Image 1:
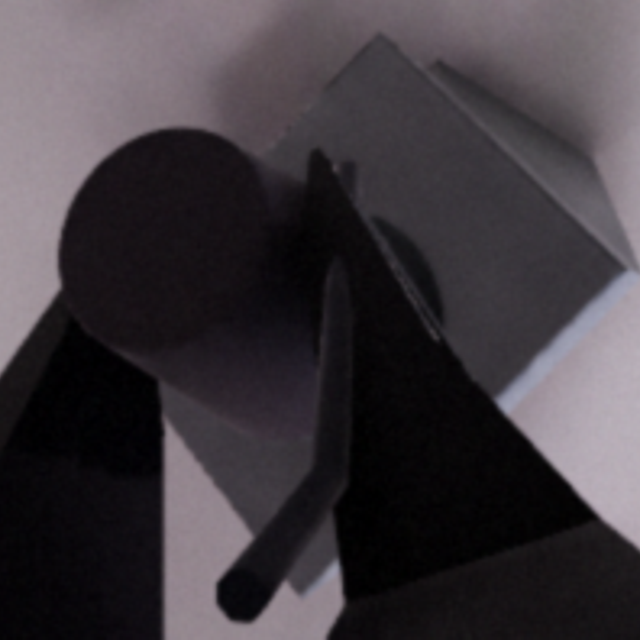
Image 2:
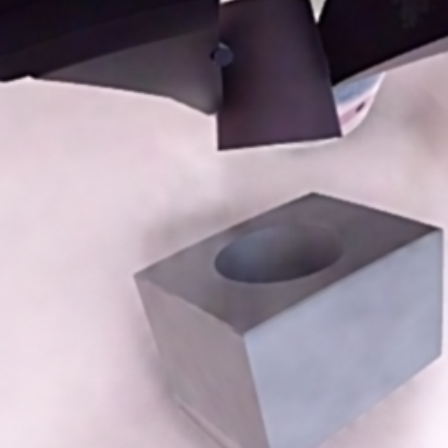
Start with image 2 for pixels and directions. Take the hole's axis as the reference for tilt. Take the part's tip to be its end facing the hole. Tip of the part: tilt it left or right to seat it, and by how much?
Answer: Right by 3°
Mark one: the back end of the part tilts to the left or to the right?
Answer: right
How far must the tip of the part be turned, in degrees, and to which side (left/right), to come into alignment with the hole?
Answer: 3 degrees, right
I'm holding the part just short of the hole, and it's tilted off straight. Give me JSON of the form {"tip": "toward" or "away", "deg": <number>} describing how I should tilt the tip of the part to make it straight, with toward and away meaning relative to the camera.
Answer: {"tip": "away", "deg": 12}
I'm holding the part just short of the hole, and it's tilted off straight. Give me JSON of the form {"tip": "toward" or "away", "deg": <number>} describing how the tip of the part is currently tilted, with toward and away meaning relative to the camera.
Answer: {"tip": "toward", "deg": 12}
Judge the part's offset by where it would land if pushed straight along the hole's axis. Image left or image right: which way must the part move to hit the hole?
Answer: Image left
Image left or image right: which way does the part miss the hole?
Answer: Image right
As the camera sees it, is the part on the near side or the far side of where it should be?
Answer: the far side
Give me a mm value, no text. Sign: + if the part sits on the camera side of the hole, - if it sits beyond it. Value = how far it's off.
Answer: -1.3
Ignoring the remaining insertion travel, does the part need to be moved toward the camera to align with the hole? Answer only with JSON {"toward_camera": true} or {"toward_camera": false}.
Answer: {"toward_camera": true}
